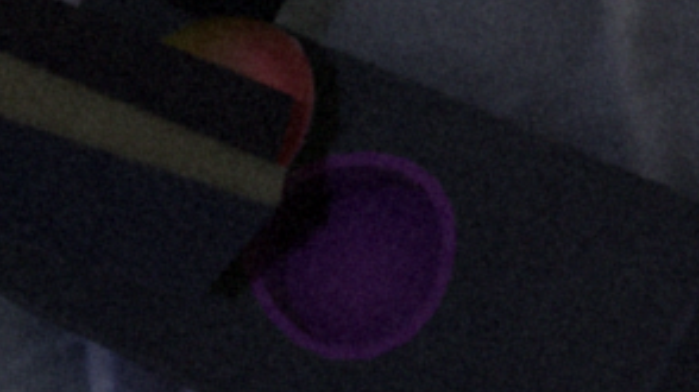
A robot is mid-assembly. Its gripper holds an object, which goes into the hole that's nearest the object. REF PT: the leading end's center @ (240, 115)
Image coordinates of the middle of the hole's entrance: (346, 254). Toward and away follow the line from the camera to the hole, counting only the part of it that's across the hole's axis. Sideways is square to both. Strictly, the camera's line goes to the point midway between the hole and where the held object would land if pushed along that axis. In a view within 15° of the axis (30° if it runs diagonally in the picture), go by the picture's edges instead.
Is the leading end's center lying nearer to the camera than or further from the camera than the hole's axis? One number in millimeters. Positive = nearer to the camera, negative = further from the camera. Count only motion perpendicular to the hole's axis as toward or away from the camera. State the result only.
-3.2
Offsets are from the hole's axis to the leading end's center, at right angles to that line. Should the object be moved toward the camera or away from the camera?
toward the camera
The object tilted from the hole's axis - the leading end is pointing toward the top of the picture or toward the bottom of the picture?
up
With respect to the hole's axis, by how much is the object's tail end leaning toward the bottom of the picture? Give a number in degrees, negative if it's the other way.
5
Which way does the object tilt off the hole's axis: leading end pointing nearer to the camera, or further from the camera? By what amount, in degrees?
nearer, 8°
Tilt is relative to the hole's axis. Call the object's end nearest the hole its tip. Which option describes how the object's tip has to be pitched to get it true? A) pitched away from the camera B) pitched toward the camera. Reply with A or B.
A
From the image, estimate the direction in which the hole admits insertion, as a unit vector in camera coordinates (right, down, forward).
[0.41, 0.32, 0.85]
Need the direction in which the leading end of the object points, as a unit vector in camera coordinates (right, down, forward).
[0.55, 0.32, 0.77]
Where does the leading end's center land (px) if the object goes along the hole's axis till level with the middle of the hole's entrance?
(353, 201)
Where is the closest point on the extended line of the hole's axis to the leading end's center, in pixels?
(232, 171)
